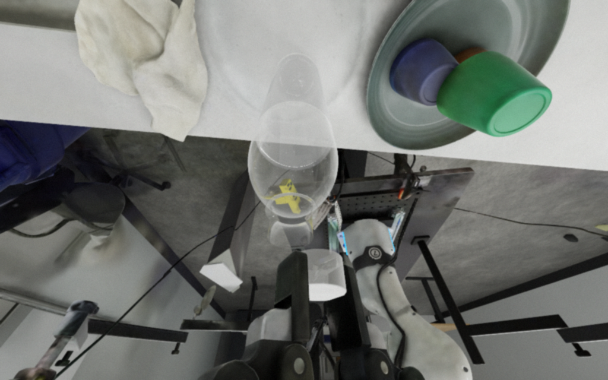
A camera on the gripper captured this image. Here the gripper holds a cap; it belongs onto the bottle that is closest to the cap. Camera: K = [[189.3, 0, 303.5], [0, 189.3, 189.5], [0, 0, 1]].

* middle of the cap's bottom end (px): (317, 260)
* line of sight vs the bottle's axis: 53.0 degrees
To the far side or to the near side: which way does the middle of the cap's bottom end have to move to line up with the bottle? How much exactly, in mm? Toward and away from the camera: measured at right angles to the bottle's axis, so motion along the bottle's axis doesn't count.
14.6 mm to the near side
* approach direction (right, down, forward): [-0.01, -0.72, 0.69]
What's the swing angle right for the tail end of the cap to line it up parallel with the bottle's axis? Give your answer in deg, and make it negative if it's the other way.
1.6
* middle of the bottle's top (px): (291, 212)
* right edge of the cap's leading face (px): (342, 260)
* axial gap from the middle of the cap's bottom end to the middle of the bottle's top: 24.4 mm
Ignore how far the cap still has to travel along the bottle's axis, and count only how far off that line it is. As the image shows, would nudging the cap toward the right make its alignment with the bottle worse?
Yes
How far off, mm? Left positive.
-15.2 mm
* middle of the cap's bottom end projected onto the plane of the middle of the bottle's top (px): (314, 225)
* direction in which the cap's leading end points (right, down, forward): [0.02, -0.72, 0.70]
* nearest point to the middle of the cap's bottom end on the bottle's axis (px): (290, 249)
